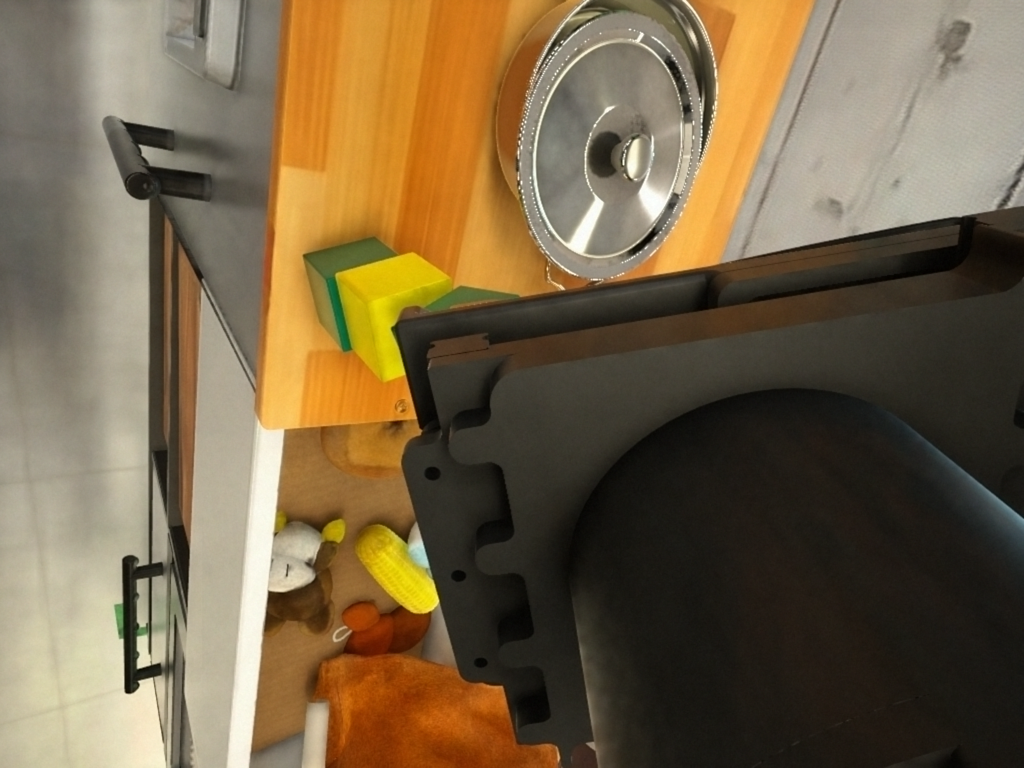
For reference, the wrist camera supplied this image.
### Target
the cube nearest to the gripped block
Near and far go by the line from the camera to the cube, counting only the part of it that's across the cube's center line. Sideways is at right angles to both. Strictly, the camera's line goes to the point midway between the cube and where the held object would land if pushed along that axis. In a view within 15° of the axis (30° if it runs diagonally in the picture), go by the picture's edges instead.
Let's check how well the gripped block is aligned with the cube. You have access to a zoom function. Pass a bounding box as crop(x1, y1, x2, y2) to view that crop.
crop(310, 200, 530, 420)
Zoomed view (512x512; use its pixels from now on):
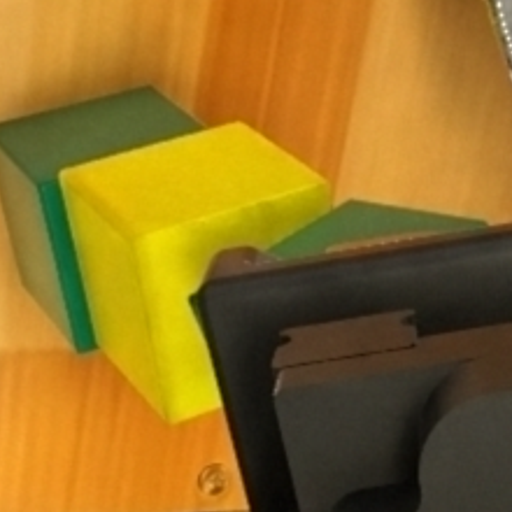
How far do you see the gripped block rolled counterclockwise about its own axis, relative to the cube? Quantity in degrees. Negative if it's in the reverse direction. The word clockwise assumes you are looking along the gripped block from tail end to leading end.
9
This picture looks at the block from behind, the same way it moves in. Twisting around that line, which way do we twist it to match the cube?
Clockwise.
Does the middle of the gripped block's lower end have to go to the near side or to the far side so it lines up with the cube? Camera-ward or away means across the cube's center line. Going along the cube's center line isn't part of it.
near side
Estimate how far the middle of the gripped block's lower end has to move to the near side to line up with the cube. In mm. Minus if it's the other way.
4.4
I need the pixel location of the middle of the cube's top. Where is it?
[249, 305]
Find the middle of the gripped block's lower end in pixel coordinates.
[306, 337]
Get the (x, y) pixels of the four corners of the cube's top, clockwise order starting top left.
[130, 239], [331, 179], [353, 362], [168, 428]
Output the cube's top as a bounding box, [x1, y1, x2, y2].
[130, 179, 353, 428]
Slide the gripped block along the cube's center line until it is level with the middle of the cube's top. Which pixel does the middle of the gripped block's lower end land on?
[278, 312]
